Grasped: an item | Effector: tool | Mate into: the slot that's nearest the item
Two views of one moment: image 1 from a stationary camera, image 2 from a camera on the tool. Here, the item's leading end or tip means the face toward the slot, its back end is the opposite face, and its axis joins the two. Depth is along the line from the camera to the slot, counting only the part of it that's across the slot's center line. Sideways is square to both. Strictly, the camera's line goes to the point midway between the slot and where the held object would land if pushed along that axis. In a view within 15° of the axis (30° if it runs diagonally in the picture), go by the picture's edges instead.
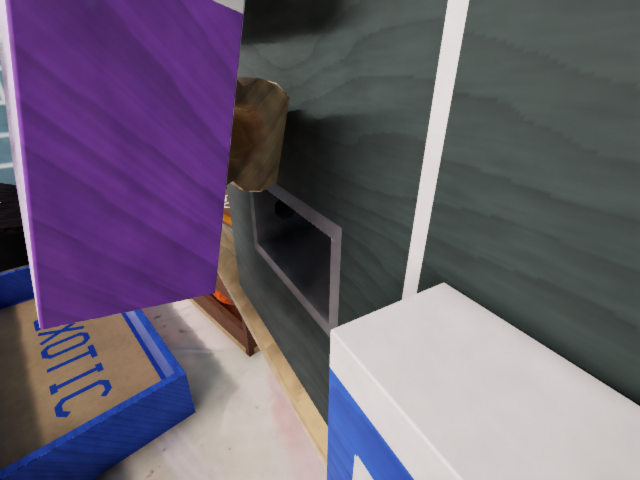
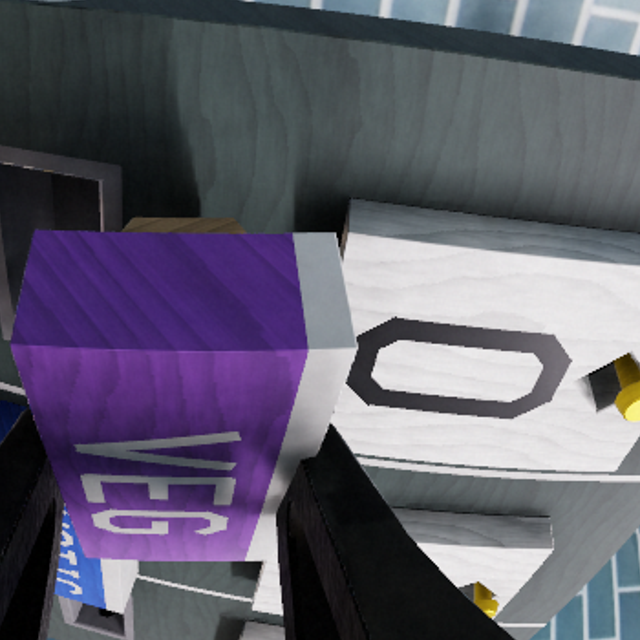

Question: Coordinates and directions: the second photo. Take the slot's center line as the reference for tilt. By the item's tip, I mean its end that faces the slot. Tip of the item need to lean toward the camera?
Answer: No

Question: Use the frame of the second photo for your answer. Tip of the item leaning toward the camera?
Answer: Yes

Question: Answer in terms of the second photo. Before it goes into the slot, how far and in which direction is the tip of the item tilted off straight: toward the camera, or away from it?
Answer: 5° toward the camera

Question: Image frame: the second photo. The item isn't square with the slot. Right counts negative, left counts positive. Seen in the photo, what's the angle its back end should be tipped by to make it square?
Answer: 17°

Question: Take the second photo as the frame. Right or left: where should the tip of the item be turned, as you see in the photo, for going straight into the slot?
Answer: right

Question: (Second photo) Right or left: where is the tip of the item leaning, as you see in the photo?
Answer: left

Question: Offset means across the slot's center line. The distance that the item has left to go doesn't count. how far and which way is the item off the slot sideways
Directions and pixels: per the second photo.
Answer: 22.8 mm right

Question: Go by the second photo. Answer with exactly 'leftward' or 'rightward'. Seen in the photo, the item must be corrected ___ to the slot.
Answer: leftward

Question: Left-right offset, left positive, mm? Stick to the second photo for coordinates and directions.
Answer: -22.8 mm

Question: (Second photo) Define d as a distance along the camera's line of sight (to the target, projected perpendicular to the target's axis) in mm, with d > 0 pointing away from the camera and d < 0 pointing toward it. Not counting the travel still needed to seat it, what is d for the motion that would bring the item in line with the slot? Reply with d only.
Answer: 16.1

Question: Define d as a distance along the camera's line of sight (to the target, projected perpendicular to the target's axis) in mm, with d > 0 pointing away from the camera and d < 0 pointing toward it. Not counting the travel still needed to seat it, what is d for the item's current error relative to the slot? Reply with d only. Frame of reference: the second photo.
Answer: -16.1

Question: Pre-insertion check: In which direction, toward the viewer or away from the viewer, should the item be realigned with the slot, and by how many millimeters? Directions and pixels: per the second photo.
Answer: Away from the viewer, 16.1 mm
